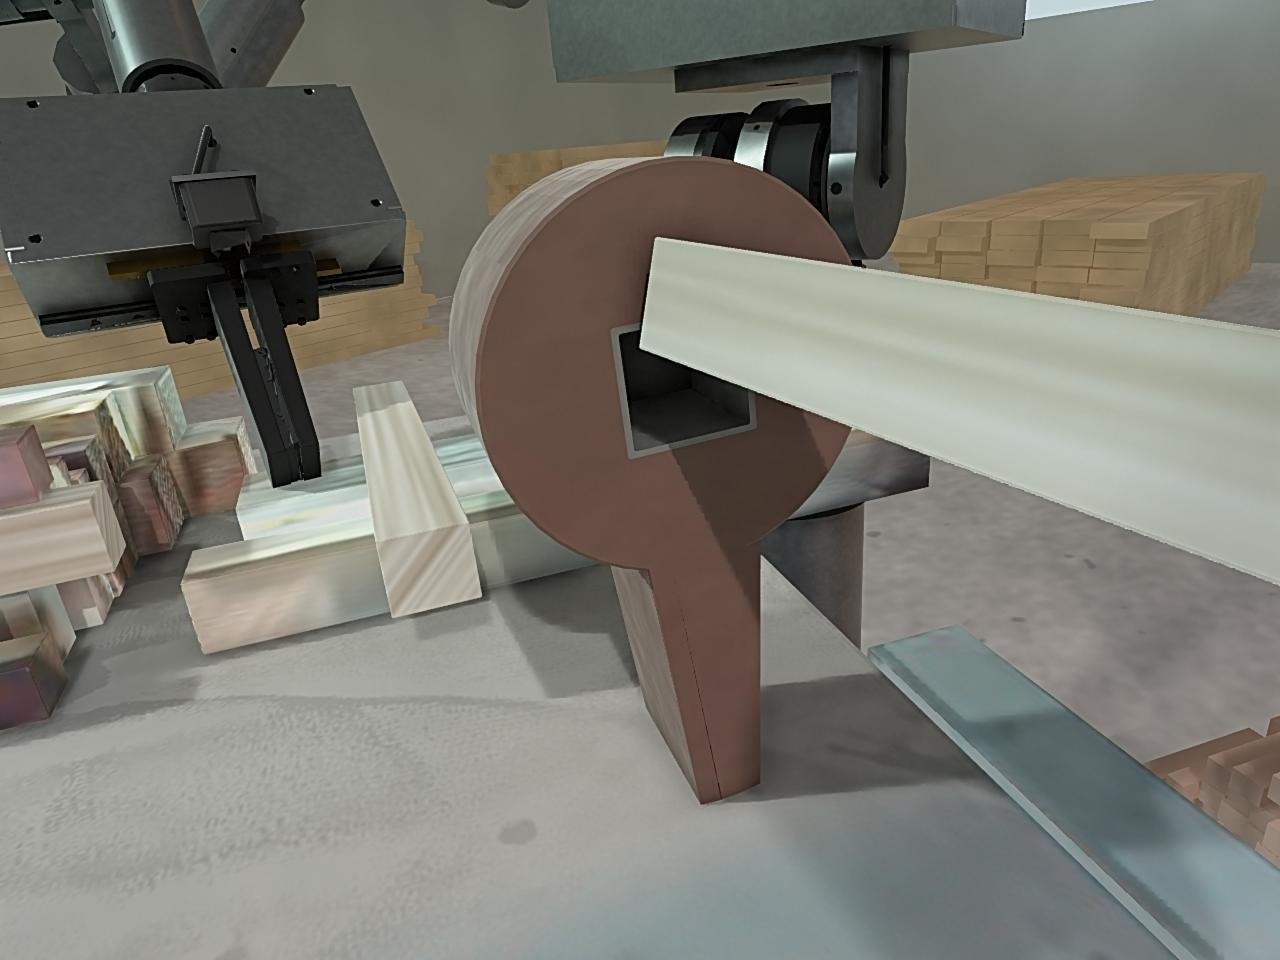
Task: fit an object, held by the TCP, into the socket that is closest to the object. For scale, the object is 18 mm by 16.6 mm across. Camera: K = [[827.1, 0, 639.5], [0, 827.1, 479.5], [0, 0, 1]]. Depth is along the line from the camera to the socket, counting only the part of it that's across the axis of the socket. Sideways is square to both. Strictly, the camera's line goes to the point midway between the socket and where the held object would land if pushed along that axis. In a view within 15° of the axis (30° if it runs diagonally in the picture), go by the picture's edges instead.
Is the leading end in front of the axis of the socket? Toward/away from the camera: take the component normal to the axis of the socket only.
yes
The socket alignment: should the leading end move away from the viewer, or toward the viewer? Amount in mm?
8 mm away
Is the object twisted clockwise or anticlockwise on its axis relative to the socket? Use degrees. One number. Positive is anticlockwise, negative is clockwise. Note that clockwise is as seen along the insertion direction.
-16.7
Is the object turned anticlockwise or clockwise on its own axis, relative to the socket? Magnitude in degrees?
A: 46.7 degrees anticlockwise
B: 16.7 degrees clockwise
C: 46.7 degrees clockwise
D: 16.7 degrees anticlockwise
B
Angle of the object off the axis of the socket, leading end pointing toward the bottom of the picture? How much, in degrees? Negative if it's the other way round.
+4.7
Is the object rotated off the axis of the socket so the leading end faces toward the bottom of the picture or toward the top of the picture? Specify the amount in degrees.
4.7 degrees down
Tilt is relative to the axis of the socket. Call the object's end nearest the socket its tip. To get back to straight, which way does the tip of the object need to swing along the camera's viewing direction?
Away from the camera
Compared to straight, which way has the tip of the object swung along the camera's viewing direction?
Toward the camera
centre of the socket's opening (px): (687, 381)
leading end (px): (695, 298)
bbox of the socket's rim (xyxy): [618, 309, 750, 452]
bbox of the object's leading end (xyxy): [638, 236, 749, 354]
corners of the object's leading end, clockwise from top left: (654, 236), (749, 250), (731, 354), (638, 348)
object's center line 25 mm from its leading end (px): (801, 325)
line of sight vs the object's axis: 35.1 degrees
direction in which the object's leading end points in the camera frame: [-0.50, -0.31, 0.80]
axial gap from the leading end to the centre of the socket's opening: 6 mm
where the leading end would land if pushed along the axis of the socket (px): (680, 293)
